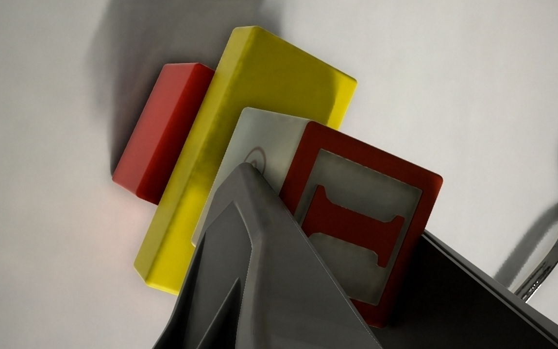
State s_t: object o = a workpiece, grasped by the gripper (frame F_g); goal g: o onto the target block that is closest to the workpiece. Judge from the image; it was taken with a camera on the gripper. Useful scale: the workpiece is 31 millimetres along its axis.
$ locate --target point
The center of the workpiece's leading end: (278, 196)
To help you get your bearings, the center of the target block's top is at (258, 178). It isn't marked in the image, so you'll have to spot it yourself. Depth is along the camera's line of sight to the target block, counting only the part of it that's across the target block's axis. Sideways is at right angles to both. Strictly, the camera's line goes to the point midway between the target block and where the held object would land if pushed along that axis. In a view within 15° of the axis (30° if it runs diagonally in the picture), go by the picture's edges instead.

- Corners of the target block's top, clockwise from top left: (255, 24), (361, 80), (260, 322), (143, 286)
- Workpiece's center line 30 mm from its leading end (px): (348, 232)
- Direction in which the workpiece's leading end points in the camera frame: [-0.42, -0.15, 0.90]
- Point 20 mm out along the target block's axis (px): (295, 194)
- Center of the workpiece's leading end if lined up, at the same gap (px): (274, 185)
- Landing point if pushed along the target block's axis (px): (262, 188)

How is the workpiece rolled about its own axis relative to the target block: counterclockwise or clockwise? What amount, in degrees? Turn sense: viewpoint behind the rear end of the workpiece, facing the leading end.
Counterclockwise, 2°

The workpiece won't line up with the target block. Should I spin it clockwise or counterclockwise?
Spin it 2° clockwise.

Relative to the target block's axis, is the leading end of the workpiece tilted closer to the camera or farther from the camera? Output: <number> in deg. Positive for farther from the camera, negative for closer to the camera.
-1

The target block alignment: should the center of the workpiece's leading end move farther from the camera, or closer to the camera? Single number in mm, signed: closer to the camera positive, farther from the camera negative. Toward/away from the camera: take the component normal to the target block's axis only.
2

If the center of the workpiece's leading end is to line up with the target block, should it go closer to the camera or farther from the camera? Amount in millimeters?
Closer, 2 mm

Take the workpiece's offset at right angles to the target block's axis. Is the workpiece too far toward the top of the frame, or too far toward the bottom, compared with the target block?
Too far toward the bottom

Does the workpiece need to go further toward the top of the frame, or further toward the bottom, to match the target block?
Further toward the top

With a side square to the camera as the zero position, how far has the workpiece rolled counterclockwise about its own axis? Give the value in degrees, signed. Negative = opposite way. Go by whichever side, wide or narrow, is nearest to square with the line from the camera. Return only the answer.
7
